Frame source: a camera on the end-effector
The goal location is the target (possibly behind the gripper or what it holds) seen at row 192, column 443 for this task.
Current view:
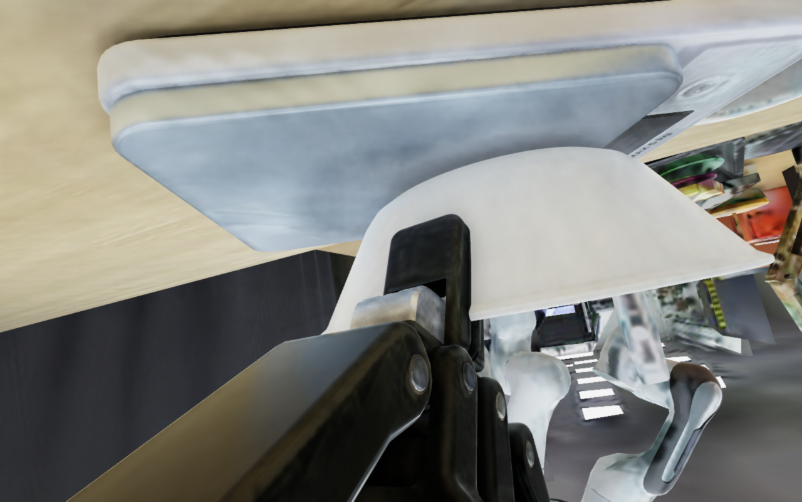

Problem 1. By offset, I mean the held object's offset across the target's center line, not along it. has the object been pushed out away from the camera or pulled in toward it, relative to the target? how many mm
pushed out away from the camera, 5.8 mm
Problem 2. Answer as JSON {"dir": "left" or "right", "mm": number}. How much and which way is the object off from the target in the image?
{"dir": "right", "mm": 19.8}
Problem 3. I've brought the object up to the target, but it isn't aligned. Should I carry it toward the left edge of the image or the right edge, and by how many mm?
The left edge, 19.8 mm
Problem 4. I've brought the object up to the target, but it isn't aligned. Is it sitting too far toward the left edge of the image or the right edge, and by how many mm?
The right edge, 19.8 mm
